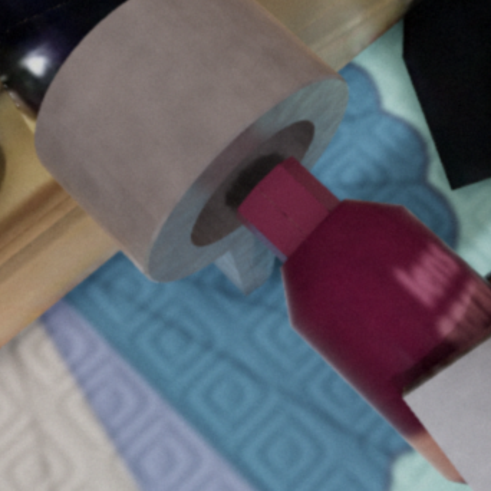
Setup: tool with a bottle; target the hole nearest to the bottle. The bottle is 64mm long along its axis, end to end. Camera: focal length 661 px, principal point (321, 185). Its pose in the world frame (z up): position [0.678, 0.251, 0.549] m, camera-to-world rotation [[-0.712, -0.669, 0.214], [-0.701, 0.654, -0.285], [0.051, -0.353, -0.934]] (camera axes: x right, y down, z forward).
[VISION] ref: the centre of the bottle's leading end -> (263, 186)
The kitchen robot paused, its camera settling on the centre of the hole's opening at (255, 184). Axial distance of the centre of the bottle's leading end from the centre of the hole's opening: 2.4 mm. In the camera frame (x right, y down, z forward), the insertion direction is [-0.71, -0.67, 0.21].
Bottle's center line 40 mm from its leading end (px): (418, 332)
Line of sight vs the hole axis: 74°
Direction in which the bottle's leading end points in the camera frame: [-0.73, -0.68, 0.08]
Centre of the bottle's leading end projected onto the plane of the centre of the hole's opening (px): (254, 178)
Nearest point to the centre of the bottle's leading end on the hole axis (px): (263, 193)

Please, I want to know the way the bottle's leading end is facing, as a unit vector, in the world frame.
[0.99, 0.04, 0.13]

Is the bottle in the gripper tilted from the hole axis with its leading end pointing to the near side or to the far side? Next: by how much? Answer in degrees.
Near side, 8°

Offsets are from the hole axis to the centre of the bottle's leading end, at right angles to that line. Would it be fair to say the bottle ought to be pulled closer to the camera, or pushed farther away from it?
pushed

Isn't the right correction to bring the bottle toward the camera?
No

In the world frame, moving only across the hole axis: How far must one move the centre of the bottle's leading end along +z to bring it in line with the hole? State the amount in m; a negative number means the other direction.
-0.004

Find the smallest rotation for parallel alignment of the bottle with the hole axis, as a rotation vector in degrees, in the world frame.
[0, 7, -2]
